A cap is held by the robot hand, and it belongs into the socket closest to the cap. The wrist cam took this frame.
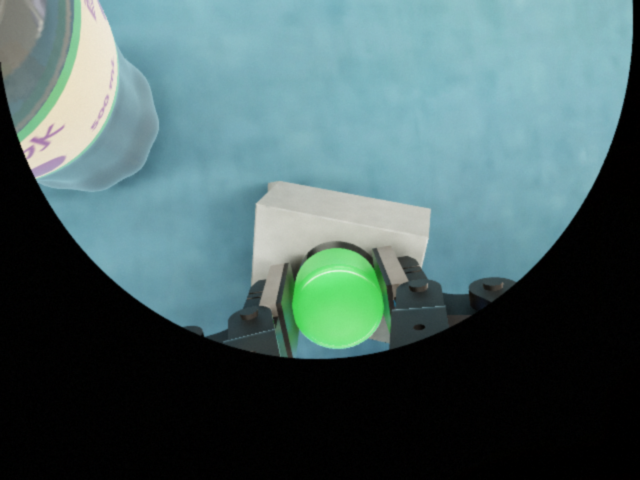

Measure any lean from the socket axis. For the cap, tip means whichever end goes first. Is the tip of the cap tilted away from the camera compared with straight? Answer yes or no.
yes

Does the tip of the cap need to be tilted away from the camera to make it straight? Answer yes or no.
no

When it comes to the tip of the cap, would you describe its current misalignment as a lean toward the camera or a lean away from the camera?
Away

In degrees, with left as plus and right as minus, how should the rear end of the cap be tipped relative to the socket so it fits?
+10°

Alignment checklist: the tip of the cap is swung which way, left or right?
left

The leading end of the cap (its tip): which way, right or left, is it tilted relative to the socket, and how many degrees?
Left, 10°
